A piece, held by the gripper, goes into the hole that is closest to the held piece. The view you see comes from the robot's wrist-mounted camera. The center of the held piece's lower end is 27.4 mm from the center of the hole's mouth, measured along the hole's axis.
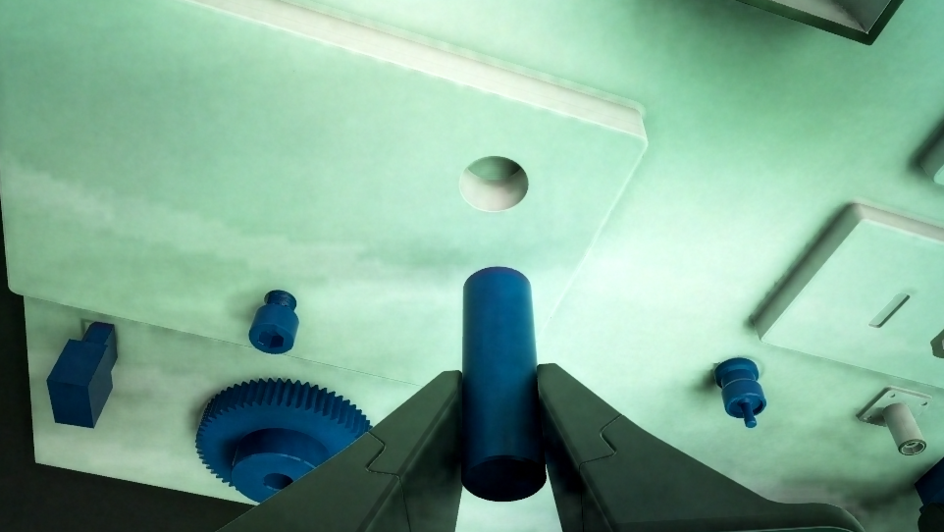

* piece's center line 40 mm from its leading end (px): (502, 439)
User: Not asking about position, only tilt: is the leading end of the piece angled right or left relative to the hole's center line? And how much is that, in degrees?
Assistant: left, 1 deg
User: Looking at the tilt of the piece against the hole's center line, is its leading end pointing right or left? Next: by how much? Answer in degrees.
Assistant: left, 1 deg
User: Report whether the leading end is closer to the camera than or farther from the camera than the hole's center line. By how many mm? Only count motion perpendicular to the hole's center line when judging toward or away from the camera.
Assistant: farther, 9.4 mm
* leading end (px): (497, 289)
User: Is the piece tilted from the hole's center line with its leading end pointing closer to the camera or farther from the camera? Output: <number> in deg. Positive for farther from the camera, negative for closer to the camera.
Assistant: -2
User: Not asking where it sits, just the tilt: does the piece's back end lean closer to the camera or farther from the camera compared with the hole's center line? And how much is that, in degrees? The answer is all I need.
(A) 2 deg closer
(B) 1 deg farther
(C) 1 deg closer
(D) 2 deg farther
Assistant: D
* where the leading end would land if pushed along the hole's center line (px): (496, 214)
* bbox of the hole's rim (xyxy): [459, 156, 528, 211]
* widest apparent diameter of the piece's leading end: 69 px
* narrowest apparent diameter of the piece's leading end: 48 px
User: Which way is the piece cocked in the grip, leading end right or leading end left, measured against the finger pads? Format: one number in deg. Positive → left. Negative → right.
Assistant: 0
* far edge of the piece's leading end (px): (497, 312)
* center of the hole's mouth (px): (493, 185)
